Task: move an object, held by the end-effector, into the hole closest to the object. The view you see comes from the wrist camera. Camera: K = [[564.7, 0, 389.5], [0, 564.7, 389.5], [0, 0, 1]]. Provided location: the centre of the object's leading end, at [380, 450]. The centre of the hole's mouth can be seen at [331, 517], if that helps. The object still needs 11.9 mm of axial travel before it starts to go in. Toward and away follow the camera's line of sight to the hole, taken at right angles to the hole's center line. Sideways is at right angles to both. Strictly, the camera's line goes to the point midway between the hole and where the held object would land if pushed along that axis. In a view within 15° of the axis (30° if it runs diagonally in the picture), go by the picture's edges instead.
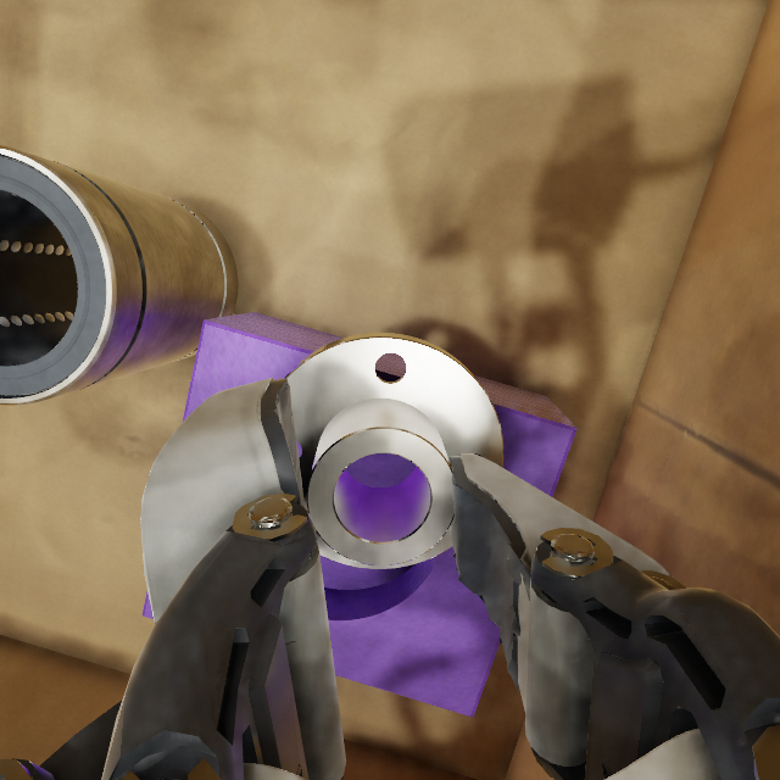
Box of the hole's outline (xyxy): [220, 406, 445, 620]
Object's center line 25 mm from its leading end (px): [382, 496]
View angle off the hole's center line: 26 deg
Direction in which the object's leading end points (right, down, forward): [-0.03, -0.25, 0.97]
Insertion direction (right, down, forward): [0.08, -0.18, 0.98]
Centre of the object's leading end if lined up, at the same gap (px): [322, 537]
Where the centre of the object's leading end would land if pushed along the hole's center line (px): [385, 436]
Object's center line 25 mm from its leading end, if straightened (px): [366, 488]
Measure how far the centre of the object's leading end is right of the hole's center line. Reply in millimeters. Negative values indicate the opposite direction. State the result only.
4.7
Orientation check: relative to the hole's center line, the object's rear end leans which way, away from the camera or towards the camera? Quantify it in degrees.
Away, 1 deg
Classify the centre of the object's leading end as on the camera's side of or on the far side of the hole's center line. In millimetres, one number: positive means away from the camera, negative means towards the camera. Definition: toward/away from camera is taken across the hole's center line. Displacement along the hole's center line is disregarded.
-25.9
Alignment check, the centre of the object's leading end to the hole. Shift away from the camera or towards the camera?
Away
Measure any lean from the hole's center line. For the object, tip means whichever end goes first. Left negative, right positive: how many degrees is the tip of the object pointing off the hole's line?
-8°
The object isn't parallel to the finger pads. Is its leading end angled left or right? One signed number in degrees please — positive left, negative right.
1
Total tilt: 8 deg
